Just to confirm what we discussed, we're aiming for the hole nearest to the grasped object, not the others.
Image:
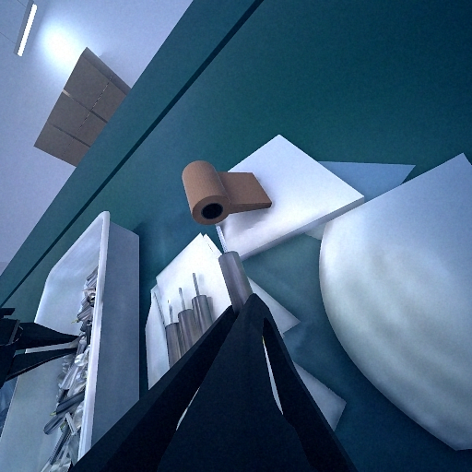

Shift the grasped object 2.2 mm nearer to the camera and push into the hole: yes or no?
No. Swing the grasped object's back end 2 deg nearer to the camera, pivoting on its leading end. Then make that move, and guide it straight in.
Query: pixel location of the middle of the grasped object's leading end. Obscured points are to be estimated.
(218, 226)
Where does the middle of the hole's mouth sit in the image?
(212, 211)
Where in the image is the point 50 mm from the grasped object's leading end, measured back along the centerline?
(239, 288)
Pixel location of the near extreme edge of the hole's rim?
(209, 204)
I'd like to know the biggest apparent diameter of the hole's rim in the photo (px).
20 px
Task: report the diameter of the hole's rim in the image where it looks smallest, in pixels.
14 px
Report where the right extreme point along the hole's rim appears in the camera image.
(221, 208)
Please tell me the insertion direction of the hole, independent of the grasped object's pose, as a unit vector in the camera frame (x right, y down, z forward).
[-0.33, -0.77, 0.55]
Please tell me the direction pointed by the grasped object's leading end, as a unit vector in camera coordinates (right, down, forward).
[-0.32, -0.79, 0.52]
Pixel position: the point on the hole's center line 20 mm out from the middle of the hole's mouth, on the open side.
(219, 230)
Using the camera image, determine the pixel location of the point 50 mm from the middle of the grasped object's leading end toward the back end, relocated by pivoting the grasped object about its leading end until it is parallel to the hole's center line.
(240, 287)
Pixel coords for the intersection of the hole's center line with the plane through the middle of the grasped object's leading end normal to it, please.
(217, 225)
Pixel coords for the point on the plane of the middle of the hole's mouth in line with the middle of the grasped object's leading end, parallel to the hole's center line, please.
(213, 213)
